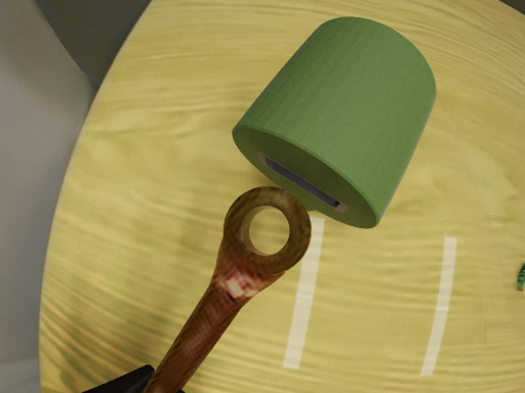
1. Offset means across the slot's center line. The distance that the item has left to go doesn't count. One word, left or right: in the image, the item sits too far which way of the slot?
left
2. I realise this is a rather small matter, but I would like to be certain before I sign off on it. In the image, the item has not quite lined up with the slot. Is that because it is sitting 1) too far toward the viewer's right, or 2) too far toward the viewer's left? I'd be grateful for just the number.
2
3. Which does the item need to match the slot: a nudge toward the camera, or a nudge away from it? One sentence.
It needs a nudge away from the camera.
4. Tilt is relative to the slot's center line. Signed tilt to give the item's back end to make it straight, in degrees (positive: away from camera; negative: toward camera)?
-7°
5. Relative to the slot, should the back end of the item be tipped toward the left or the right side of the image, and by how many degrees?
Toward the left side, 2 degrees
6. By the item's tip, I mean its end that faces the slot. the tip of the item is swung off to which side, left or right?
left
